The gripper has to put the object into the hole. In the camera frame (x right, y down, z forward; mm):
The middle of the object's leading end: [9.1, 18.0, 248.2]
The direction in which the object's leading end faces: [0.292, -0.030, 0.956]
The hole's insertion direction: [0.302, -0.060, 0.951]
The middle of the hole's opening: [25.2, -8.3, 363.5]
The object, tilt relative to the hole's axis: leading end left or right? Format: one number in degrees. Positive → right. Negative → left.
-0.6
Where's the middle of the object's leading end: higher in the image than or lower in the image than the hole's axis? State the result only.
lower
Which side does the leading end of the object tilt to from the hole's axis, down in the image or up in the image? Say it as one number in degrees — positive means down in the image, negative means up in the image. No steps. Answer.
1.7
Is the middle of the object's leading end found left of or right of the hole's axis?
right
